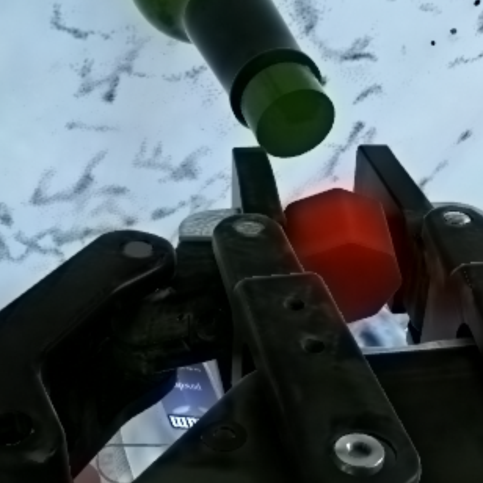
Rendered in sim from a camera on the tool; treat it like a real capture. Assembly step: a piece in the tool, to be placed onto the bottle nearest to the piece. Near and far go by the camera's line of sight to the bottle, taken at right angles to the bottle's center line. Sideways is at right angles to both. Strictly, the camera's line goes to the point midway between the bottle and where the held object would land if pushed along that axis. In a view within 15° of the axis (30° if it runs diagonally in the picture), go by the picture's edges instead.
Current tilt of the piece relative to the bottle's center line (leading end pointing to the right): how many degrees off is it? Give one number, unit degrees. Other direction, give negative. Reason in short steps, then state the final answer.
Leading end at (329, 235)
10 mm back along its center line: (337, 271)
If it were straight, that would be at (348, 271)
The difference has a component of 9.5 px to the left
At about 5.35 px/mm, that's 9.5 / 5.35 = 1.8 mm
Its rear end leans asin(1.8 / 10) = 10° that way, so its leading end points to the right
=> 10

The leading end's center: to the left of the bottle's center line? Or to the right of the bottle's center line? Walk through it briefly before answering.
Leading end at (329, 235), bottle at (296, 124)
Gap along the axis ≈ 37.1 mm
Pushed straight on, it lands at (267, 124)
Its miss has a component of 25.1 px to the left
Scale that way ≈ 4.27 px/mm
Offset = 25.1 / 4.27 = 5.9 mm
=> left

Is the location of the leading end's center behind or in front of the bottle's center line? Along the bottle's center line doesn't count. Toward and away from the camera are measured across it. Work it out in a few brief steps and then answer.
Leading end at (329, 235), bottle at (296, 124)
Gap along the axis ≈ 37.1 mm
Pushed straight on, it lands at (267, 124)
Its miss has a component of 14.3 px toward the viewer
Scale that way ≈ 3.13 px/mm
Offset = 14.3 / 3.13 = 4.6 mm
=> in front

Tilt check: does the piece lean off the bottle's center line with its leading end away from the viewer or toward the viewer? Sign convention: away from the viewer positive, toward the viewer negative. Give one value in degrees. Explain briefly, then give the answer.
If it were straight, the piece would be seen about 52° from end-on
It's seen about 44° from end-on
Its rear end leans 52 - 44 = 8° toward the viewer, so its leading end points away from the viewer
=> 8
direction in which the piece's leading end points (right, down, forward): [0.00, -0.53, 0.85]
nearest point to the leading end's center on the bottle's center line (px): (361, 232)
